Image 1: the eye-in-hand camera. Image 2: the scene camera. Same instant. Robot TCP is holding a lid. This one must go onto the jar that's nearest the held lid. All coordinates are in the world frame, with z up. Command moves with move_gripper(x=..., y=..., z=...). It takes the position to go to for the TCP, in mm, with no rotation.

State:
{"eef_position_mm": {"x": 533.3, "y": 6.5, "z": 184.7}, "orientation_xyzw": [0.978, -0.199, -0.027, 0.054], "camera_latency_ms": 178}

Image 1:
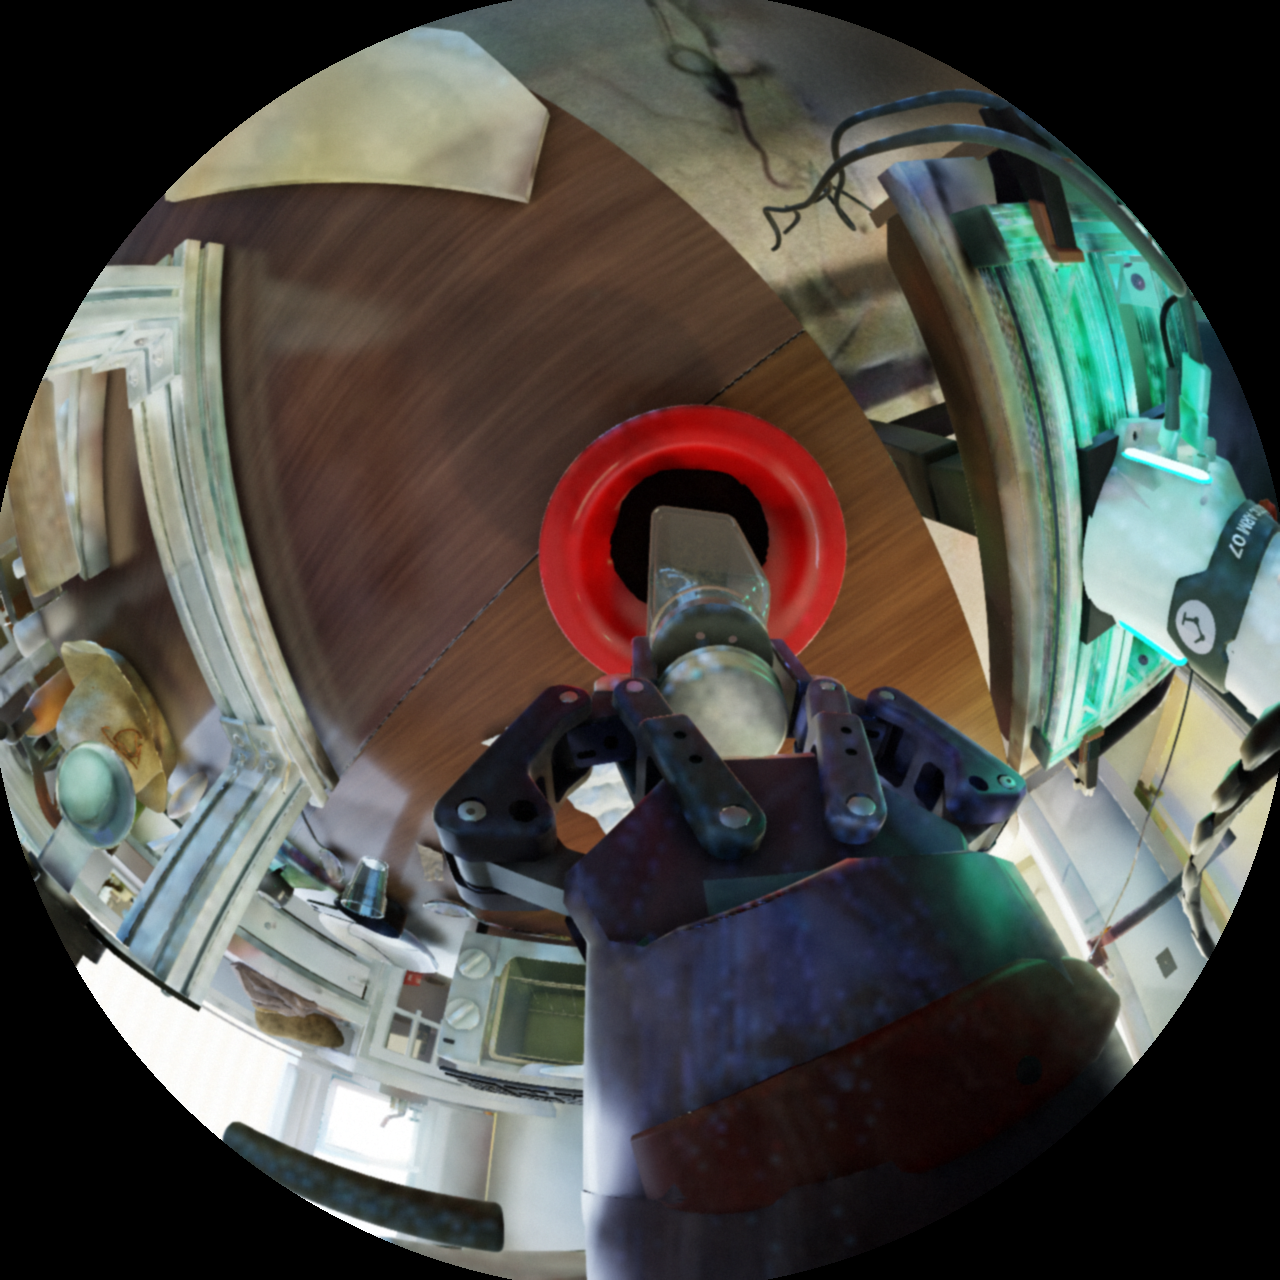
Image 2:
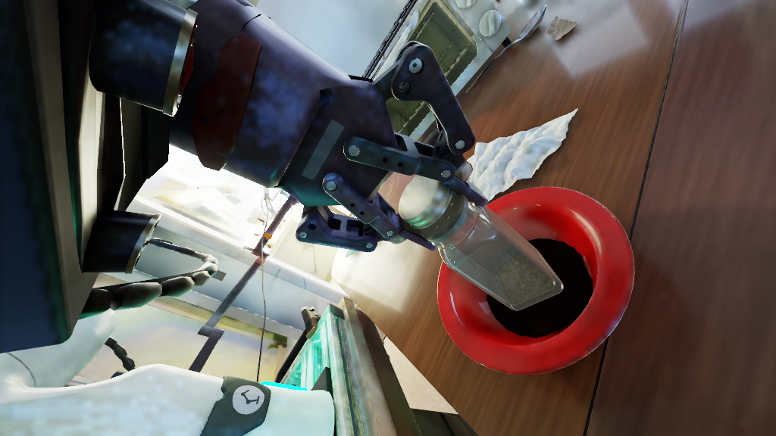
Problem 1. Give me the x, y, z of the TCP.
{"x": 533.3, "y": 6.5, "z": 184.7}
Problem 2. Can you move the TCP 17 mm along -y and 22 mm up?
move_gripper(x=533.3, y=-10.5, z=206.7)
